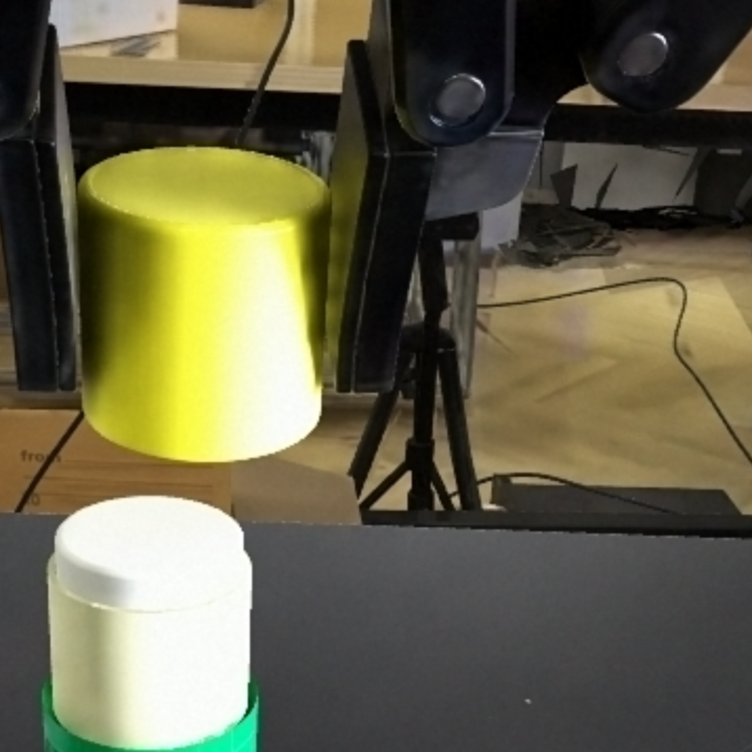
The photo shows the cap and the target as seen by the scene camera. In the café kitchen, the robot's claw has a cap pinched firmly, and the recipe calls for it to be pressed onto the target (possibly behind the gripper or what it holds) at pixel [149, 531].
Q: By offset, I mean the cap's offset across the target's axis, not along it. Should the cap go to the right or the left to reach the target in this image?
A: The left
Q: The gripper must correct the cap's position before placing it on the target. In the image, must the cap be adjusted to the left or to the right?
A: To the left
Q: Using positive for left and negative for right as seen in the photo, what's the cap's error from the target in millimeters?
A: -7 mm
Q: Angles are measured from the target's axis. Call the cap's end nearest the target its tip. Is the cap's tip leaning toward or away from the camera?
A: It's leaning away from the camera.
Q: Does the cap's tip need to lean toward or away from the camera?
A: It needs to lean toward the camera.
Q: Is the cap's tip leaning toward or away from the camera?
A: It's leaning away from the camera.
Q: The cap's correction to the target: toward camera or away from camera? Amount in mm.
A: Toward camera, 2 mm.
